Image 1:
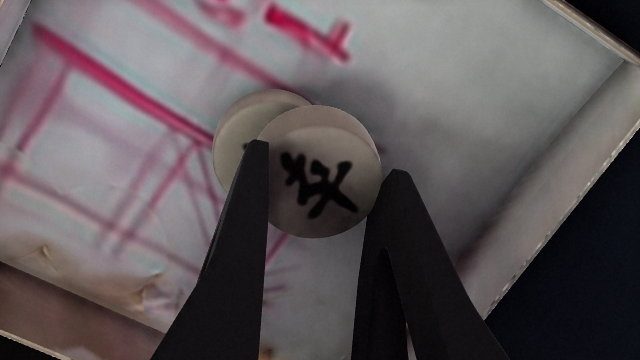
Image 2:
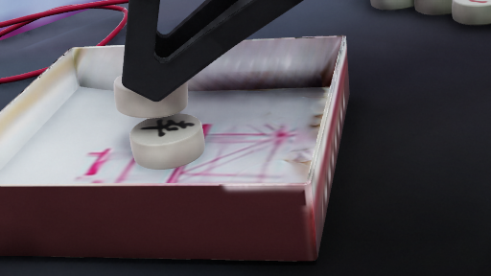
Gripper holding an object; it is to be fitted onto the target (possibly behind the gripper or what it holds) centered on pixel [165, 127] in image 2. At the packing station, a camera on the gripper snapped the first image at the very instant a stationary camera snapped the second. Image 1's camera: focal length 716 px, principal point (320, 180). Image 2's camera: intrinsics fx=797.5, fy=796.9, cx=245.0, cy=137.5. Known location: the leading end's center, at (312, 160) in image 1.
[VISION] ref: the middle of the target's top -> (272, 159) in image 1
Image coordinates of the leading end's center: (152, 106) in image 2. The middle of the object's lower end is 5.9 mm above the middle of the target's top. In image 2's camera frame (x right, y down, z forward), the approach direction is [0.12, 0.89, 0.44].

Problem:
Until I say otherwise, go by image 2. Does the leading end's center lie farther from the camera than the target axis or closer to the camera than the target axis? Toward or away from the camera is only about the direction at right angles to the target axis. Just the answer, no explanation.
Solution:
Farther
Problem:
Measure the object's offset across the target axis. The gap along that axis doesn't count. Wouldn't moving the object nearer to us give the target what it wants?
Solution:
Yes
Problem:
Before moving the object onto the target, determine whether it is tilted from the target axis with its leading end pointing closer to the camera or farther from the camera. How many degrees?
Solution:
Closer, 2°
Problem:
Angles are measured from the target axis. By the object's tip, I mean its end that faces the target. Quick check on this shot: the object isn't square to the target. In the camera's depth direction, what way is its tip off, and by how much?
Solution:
Toward the camera, 2°
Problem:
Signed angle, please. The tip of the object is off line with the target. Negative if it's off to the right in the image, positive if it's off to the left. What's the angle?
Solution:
7°
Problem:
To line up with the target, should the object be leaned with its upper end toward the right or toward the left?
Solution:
Its upper end should be leaned toward the left.
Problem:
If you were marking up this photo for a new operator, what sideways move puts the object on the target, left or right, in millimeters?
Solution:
Right, 3.4 mm
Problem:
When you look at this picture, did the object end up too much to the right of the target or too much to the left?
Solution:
left
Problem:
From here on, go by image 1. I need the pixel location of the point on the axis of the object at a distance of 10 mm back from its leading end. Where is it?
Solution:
(318, 184)
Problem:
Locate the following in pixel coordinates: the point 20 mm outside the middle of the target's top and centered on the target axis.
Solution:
(275, 198)
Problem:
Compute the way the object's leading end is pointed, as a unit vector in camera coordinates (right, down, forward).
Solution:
[-0.11, -0.50, 0.86]
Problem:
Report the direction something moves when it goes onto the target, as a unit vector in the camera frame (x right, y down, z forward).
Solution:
[-0.09, -0.40, 0.91]
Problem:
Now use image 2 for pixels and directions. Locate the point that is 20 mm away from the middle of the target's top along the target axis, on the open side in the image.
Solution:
(156, 76)
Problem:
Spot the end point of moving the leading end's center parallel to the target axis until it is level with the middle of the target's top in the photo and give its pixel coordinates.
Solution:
(154, 120)
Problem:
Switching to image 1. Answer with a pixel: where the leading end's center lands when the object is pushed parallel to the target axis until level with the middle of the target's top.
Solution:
(310, 150)
